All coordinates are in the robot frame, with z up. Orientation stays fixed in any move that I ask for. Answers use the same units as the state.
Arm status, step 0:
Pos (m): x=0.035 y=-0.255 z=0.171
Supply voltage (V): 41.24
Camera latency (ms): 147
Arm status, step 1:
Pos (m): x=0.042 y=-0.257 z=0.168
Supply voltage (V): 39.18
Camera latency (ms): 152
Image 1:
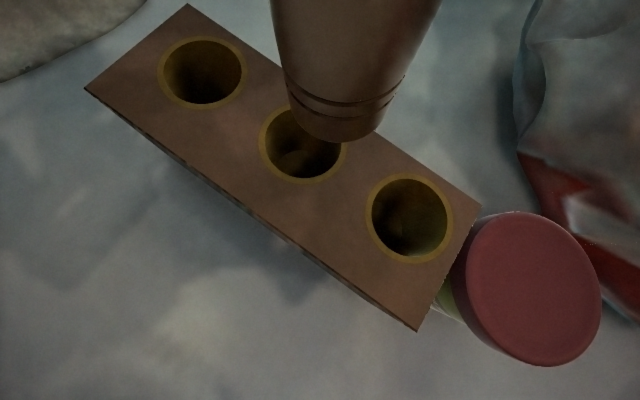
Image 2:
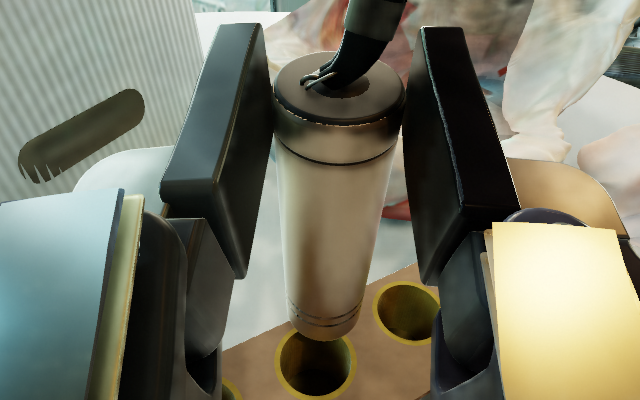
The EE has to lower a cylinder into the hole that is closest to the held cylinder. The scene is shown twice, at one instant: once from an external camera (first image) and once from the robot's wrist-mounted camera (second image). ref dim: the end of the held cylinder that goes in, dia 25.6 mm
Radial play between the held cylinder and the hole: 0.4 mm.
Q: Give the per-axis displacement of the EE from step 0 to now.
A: x=0.007 y=-0.002 z=-0.003

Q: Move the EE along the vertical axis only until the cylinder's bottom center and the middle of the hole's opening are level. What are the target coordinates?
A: x=0.042 y=-0.257 z=0.146
